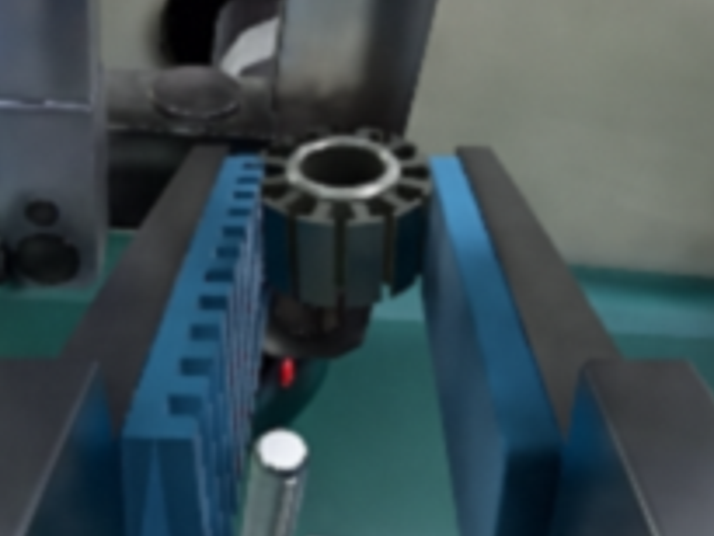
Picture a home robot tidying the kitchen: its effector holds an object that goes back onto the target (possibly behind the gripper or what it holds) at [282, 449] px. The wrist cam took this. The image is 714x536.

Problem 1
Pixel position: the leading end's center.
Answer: (341, 258)

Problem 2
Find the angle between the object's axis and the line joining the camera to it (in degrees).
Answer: 52

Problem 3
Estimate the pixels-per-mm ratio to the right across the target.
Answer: 7.9

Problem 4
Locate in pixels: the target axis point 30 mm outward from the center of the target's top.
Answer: (312, 282)

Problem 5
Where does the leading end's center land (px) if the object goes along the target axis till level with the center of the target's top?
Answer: (304, 437)

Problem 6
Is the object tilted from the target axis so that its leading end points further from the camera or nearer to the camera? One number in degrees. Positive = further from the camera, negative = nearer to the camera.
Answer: -4

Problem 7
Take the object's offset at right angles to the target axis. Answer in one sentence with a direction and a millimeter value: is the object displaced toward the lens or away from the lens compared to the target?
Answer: It is displaced 2.5 mm away from the lens.

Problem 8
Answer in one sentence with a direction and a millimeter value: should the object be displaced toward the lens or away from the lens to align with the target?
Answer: It should be displaced 2.5 mm toward the lens.

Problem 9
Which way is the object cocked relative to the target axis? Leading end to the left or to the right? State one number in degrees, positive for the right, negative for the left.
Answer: 9

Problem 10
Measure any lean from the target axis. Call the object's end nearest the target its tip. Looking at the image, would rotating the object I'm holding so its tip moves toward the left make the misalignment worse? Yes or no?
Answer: No
